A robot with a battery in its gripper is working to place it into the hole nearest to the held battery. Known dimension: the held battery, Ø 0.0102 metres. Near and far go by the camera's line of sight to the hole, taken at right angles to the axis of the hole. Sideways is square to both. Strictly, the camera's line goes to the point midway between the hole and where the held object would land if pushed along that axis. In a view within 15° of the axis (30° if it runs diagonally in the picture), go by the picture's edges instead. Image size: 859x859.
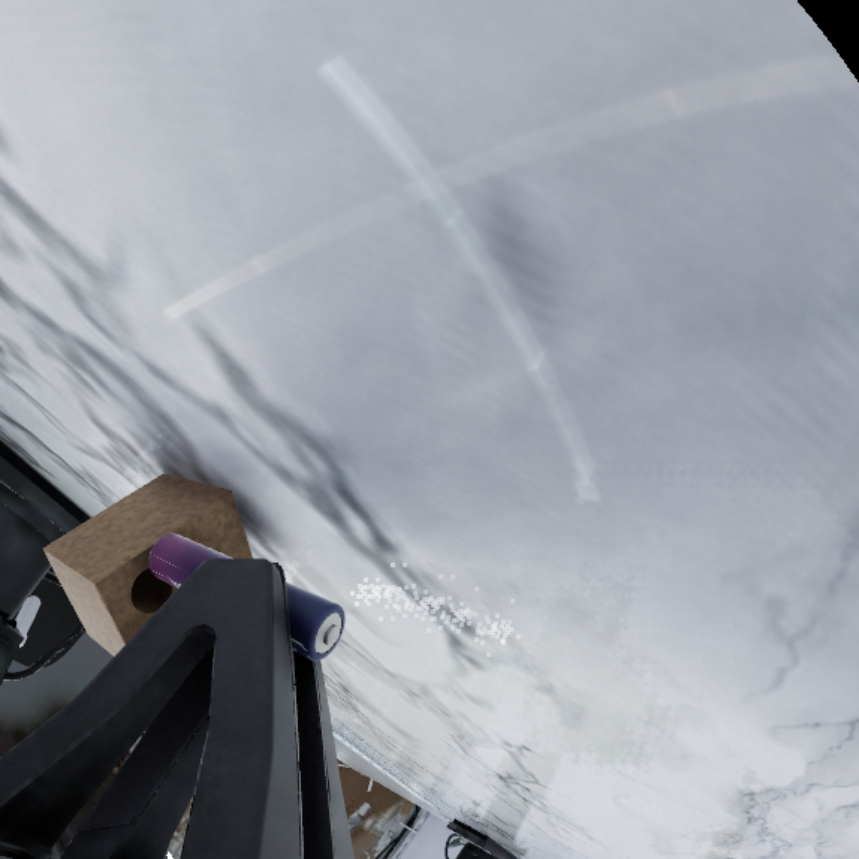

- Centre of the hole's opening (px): [152, 590]
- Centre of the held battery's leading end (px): [166, 555]
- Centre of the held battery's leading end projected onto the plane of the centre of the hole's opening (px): [159, 552]
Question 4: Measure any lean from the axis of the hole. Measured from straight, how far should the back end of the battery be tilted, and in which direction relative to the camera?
6°, toward the camera
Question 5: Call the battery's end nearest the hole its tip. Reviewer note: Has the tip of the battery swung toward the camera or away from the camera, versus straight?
The tip has swung 6° toward the camera.
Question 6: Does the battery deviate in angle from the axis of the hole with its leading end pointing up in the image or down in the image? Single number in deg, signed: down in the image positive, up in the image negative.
-1
